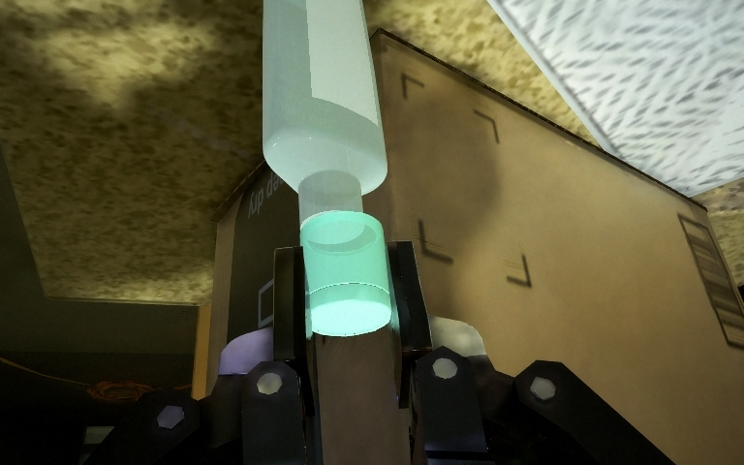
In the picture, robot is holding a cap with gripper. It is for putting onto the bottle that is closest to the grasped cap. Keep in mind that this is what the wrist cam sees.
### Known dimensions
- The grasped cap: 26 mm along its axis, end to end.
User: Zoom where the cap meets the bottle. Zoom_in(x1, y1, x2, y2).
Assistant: zoom_in(260, 130, 460, 330)
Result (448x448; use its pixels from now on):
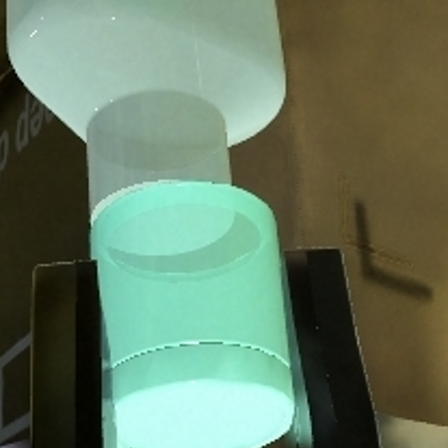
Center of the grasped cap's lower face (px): (183, 230)
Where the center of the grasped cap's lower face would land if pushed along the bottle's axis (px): (182, 219)
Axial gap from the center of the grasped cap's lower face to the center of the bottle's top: 1.5 mm
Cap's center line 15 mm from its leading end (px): (191, 340)
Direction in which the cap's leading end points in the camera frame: [-0.09, -0.85, 0.51]
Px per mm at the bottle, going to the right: 8.2

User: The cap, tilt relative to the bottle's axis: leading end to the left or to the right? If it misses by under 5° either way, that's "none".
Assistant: none
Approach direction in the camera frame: [-0.09, -0.86, 0.51]

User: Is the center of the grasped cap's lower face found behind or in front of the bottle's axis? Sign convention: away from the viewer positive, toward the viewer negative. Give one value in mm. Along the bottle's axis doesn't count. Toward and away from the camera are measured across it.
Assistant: 0.4

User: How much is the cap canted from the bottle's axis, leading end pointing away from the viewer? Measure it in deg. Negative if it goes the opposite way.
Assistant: 0
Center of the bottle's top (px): (163, 219)
